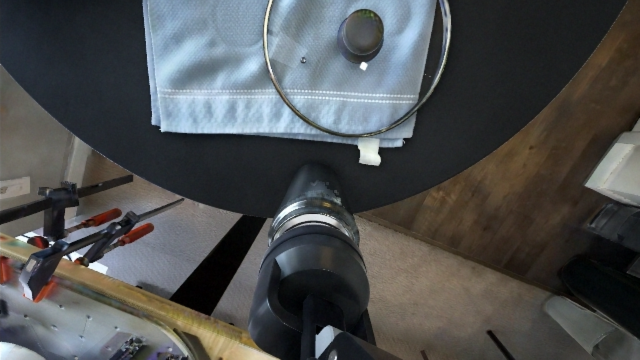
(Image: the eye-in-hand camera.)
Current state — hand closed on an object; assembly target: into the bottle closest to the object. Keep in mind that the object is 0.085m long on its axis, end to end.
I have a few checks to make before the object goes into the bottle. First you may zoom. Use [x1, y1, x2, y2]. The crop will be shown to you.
[240, 180, 380, 320]
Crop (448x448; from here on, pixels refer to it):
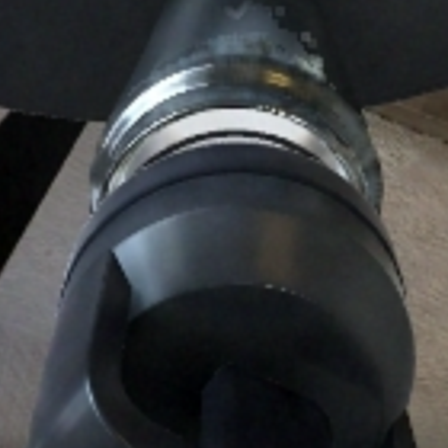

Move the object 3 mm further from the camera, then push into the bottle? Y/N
No. That move goes the wrong way. Tilt the object's rear end 2.0° to the left, pivoting on its leading end. Shift the object 3 mm nearer to the camera. Then slide it straight in.
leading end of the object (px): [232, 247]
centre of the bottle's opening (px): [234, 232]
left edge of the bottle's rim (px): [101, 226]
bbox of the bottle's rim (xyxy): [102, 110, 365, 346]
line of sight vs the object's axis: 32.1°
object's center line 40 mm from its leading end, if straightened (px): [227, 354]
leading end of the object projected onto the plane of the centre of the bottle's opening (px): [233, 243]
